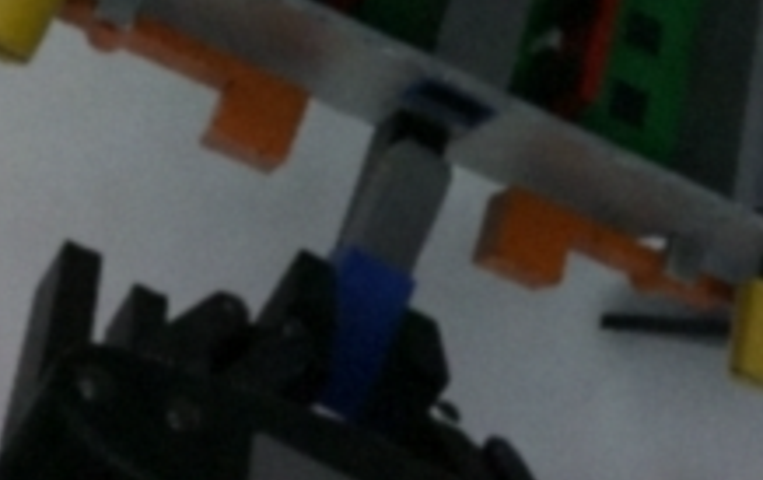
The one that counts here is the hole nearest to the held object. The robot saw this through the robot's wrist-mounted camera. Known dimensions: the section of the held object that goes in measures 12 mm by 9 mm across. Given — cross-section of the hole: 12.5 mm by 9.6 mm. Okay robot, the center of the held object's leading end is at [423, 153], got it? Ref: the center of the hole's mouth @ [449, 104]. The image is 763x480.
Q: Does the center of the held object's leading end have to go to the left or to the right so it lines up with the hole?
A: right
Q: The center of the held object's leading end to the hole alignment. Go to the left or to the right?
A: right
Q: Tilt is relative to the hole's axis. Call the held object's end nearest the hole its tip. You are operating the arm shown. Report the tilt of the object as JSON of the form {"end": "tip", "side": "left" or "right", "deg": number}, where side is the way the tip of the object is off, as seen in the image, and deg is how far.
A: {"end": "tip", "side": "right", "deg": 6.5}
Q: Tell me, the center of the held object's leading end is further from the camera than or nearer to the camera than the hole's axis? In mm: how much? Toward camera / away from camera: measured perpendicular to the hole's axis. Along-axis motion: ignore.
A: nearer, 2.1 mm
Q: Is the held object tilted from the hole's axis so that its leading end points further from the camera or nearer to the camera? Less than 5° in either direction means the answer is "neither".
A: neither
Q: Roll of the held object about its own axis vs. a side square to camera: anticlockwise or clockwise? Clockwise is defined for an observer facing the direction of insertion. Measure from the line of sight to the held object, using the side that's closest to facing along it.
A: clockwise
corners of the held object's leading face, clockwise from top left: [391, 142], [407, 136], [456, 164], [438, 170]
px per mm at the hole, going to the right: 5.1
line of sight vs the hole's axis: 66.5°
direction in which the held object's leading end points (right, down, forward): [0.41, -0.80, 0.43]
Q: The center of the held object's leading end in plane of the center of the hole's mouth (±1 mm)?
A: no
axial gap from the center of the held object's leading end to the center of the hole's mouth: 12.2 mm
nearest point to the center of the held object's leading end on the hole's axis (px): [432, 160]
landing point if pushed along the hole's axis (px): [441, 97]
